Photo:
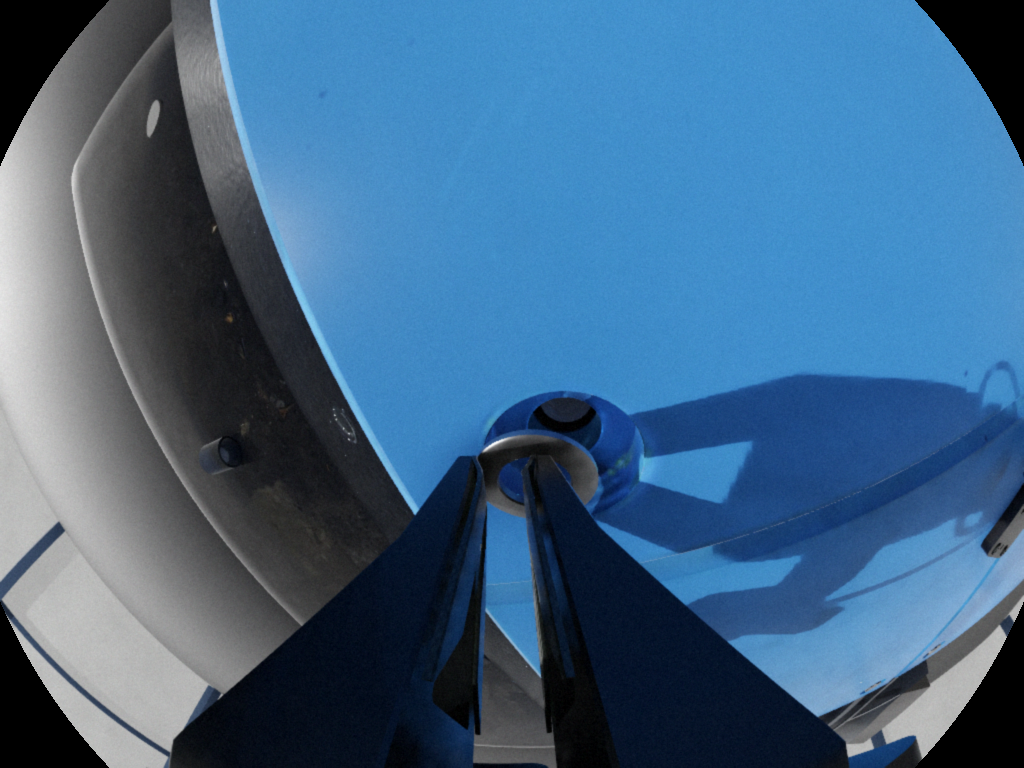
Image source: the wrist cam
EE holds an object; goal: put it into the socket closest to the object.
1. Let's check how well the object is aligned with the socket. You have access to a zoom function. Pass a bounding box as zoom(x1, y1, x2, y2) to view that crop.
zoom(300, 260, 680, 640)
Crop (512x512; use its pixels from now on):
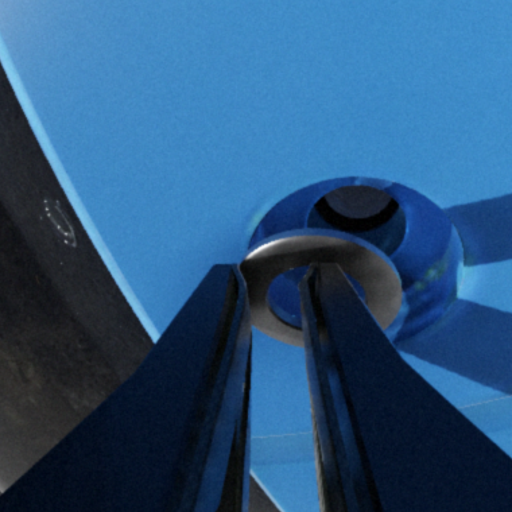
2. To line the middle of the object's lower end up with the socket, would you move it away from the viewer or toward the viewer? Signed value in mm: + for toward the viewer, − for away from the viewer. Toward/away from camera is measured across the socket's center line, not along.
1.2
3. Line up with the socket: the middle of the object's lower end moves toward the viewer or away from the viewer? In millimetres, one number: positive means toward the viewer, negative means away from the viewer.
1.2
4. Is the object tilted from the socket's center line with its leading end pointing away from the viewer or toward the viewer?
Toward
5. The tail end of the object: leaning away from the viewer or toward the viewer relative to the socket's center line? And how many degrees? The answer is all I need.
7.6° away
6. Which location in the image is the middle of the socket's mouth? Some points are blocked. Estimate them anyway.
[355, 275]
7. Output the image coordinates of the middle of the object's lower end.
[317, 290]
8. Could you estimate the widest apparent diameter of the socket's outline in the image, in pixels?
216
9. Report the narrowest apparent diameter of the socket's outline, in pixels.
171
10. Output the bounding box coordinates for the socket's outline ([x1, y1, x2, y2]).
[247, 178, 462, 350]
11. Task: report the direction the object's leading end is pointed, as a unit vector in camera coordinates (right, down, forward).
[0.12, -0.55, 0.82]
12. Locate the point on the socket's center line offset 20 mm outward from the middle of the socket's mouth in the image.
[354, 354]
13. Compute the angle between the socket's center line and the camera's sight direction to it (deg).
38.0
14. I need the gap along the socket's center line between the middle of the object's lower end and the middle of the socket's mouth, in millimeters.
3.5
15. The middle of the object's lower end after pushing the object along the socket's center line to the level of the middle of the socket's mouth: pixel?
[318, 278]
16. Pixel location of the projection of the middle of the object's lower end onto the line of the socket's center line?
[355, 287]
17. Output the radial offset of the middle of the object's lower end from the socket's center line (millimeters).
6.9
